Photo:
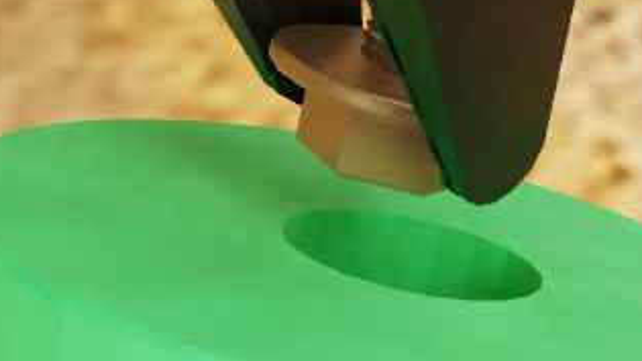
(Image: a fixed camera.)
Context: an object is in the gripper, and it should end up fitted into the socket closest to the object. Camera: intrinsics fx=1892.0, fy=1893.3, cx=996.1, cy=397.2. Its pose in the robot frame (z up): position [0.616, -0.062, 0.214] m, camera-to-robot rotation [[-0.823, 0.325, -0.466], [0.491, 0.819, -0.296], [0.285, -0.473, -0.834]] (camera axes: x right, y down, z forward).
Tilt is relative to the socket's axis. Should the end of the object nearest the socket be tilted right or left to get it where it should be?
right

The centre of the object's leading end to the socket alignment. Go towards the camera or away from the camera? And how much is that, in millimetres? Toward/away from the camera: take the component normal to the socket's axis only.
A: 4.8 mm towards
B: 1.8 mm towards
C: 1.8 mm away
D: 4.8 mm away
D

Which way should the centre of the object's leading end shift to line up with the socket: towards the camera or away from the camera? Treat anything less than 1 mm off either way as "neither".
away

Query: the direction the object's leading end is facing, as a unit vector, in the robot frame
[0.41, 0.47, -0.78]

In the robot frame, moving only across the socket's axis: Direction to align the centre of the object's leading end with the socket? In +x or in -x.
-x

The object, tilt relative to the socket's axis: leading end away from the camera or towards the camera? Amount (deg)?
away, 3°

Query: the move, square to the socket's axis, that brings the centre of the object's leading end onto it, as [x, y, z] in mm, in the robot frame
[-4.8, -1.2, -3.5]

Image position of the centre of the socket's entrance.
(415, 253)

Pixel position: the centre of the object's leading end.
(383, 165)

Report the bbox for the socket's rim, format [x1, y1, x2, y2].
[281, 209, 542, 300]

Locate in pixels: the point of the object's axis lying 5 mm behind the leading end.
(397, 105)

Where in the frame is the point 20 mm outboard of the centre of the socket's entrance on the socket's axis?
(466, 15)

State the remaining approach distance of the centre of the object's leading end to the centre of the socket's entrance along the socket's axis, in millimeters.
7.8 mm

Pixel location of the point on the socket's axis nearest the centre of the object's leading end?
(434, 162)

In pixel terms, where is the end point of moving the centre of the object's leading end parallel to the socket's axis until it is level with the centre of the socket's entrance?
(363, 260)

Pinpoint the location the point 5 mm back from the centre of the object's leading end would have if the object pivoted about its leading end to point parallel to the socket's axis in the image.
(396, 103)
